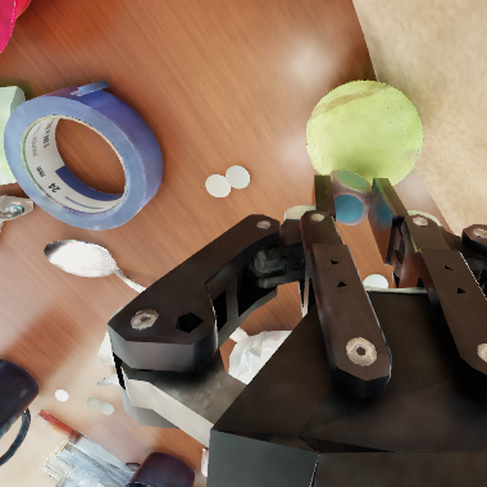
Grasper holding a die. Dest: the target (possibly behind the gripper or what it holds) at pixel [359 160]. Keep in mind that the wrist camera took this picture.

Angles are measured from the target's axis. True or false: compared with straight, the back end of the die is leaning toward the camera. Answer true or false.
true
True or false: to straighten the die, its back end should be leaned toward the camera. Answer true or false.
false
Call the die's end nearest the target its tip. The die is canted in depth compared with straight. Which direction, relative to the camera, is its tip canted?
Away from the camera
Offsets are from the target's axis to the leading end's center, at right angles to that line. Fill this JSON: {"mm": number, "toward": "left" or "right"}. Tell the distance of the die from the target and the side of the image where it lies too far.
{"mm": 5.2, "toward": "left"}
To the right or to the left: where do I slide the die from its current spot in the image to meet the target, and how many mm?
To the right, 5.2 mm
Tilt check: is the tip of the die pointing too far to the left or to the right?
left
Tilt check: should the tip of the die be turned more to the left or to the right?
right
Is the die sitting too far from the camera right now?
Yes
